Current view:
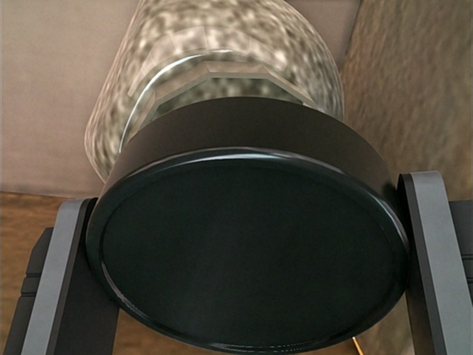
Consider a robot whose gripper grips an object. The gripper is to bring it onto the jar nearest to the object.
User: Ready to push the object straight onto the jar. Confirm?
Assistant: No. Swing the object's tail end 17° to the right and 11° toward the viewer, pivoting on its leading end. Then guide it straight on.
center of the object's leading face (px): [249, 218]
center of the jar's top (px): [233, 175]
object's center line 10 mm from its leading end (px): [246, 252]
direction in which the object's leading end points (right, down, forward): [0.08, -0.66, 0.75]
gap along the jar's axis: 23.2 mm
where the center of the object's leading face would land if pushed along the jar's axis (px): [235, 175]
